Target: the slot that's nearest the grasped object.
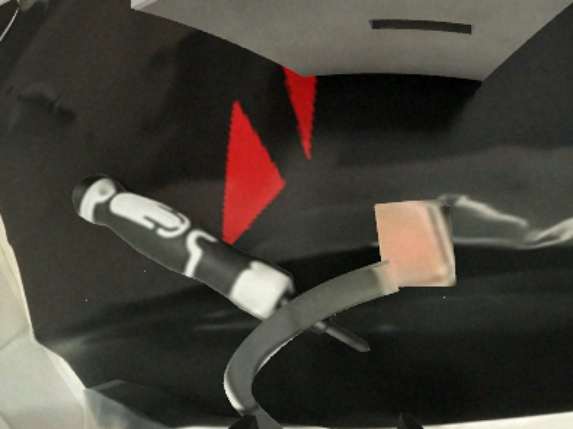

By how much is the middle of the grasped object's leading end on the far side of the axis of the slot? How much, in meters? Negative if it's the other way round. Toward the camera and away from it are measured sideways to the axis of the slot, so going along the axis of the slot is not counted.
0.0042

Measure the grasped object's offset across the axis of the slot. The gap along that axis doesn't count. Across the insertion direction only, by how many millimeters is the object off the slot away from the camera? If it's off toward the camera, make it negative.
+4.2 mm

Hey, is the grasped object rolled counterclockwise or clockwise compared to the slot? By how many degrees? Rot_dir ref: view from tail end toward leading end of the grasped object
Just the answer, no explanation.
Clockwise, 12°

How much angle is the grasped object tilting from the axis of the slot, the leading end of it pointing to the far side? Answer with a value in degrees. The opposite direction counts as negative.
-7
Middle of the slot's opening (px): (421, 25)
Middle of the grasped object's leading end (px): (418, 200)
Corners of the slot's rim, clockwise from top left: (367, 19), (476, 25), (471, 34), (371, 29)
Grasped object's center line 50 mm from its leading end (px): (396, 380)
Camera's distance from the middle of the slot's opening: 6.7 cm
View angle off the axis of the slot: 69°
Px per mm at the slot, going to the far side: 1.8

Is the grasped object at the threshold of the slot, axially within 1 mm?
No
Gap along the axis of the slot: 0.0341 m
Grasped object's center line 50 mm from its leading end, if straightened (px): (399, 397)
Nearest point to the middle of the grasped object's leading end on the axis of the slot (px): (419, 203)
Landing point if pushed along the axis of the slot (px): (420, 32)
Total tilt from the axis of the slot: 7°
